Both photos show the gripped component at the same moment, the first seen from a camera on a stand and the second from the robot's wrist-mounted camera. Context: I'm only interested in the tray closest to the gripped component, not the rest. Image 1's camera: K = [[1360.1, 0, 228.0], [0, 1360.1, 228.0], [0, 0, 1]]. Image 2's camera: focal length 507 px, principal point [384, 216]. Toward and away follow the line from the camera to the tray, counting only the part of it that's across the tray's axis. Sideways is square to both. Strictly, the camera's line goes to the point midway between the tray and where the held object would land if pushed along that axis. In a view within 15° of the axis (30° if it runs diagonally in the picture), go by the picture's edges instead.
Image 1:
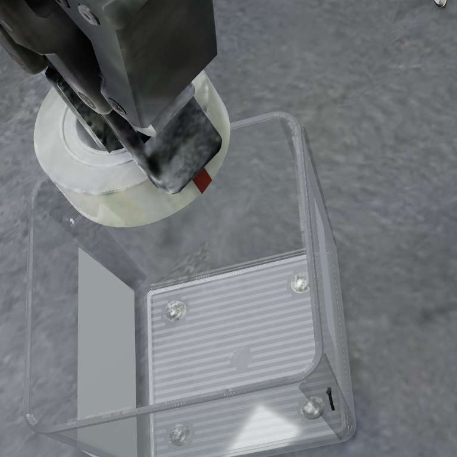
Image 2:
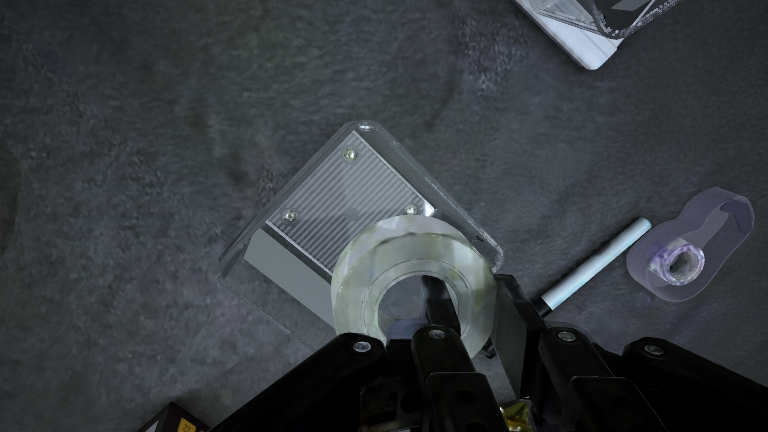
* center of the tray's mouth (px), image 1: [163, 266]
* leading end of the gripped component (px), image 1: [145, 150]
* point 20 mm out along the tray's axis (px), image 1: [138, 237]
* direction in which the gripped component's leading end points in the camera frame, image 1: [0.34, 0.50, 0.79]
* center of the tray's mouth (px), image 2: [366, 265]
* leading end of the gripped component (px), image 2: [407, 286]
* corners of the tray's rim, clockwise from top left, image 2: [364, 118], [505, 257], [367, 387], [214, 274]
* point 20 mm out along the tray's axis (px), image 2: [371, 285]
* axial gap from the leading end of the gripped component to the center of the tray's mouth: 54.5 mm
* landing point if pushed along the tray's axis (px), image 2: [383, 231]
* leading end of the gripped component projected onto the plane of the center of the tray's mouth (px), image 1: [212, 238]
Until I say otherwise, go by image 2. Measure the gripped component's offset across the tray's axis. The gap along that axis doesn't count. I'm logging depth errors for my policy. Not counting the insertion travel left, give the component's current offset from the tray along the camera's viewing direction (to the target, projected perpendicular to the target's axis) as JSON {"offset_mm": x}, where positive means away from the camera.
{"offset_mm": -13.3}
